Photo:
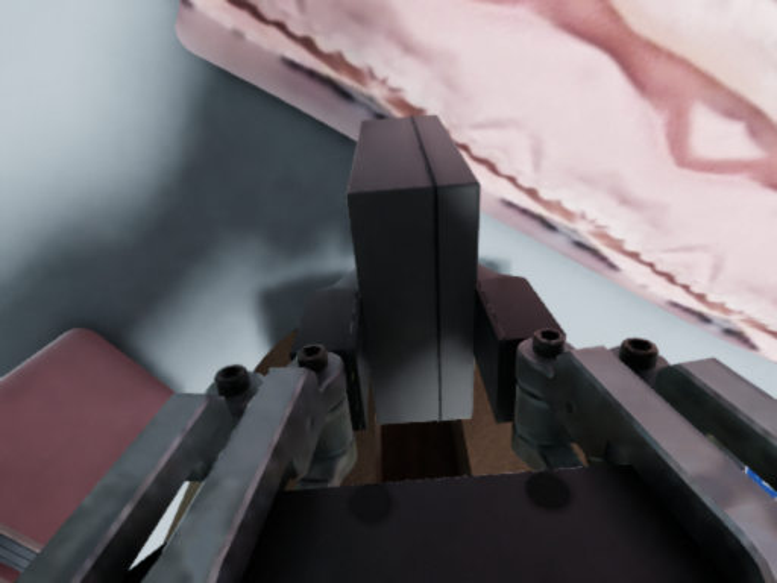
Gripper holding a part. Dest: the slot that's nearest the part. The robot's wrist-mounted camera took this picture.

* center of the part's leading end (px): (415, 337)
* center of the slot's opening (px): (416, 406)
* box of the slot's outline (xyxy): [374, 324, 481, 532]
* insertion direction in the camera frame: [0.06, 0.79, 0.62]
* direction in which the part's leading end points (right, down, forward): [0.08, 0.85, 0.53]
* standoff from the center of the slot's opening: 11.1 mm
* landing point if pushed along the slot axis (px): (416, 358)

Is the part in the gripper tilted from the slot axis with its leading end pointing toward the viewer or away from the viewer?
toward

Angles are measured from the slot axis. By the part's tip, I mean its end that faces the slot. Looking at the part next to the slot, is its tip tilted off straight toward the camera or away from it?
Its tip is tilted off toward the camera.

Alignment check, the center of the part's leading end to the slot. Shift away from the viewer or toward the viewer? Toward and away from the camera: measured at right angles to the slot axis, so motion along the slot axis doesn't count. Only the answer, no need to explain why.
toward

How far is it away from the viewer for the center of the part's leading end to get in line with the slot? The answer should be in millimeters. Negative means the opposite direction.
-22.2

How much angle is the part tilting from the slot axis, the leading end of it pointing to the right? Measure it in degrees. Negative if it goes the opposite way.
+1

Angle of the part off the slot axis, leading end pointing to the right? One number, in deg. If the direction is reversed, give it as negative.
+1

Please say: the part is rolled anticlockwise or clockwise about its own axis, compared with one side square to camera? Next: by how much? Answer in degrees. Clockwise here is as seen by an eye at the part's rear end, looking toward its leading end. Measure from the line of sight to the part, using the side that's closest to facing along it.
anticlockwise, 2°
